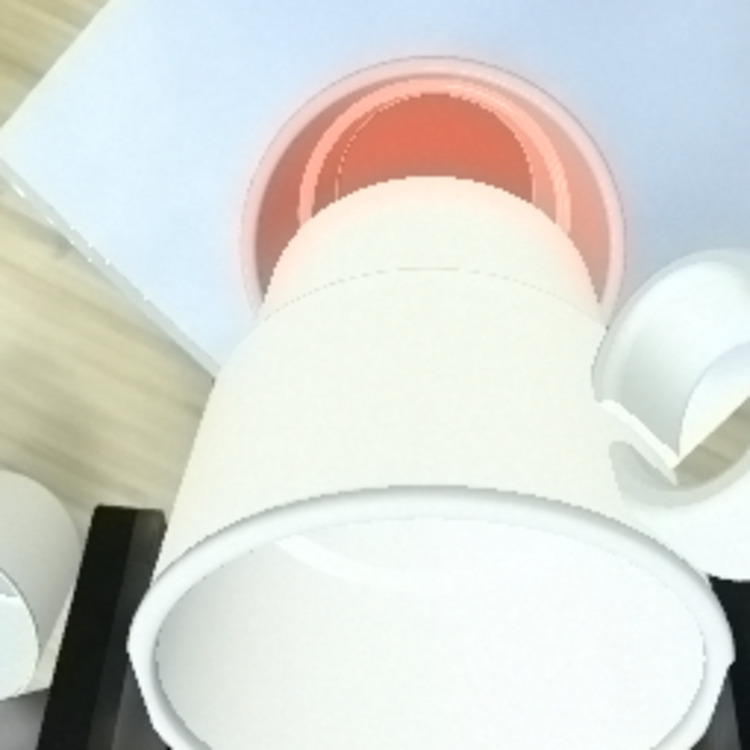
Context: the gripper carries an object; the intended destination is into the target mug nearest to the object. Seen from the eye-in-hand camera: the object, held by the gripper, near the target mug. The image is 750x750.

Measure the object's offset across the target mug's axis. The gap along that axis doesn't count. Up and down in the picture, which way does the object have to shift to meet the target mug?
Up
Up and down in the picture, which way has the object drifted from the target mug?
Down
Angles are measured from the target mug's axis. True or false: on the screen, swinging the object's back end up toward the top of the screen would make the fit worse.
False
